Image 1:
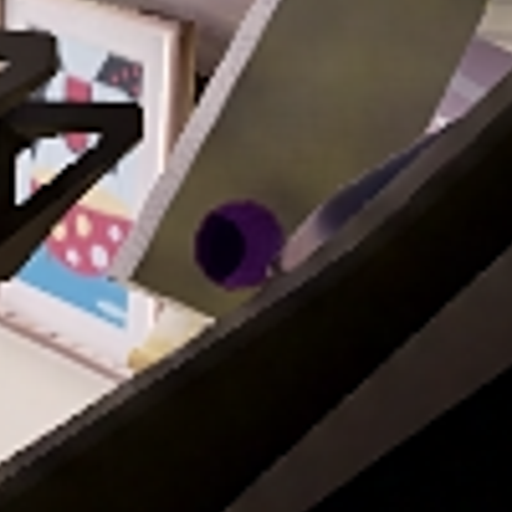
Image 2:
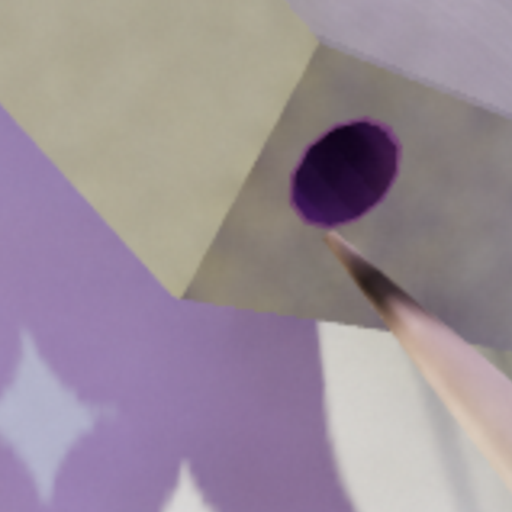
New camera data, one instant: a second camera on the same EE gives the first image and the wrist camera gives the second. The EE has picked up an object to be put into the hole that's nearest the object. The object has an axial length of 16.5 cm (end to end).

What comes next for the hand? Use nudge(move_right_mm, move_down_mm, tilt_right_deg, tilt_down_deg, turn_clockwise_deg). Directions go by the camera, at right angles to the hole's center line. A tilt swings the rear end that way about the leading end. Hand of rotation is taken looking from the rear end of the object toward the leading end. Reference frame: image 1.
nudge(-2.8, -2.7, -10, 11, 0)
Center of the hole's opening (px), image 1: (240, 245)
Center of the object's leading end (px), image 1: (270, 271)
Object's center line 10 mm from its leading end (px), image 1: (306, 251)
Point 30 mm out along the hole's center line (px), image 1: (296, 239)
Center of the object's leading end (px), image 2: (328, 235)
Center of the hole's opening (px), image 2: (346, 174)
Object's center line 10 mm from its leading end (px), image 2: (440, 354)
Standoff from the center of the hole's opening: 1.9 mm
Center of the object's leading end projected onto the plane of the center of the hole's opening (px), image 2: (309, 213)
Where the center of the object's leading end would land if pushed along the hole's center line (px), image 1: (267, 271)
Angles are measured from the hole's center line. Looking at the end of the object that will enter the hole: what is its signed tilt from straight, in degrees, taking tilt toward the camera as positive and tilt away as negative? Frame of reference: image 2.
14°
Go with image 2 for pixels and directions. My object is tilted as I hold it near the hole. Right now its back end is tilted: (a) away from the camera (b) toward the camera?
a
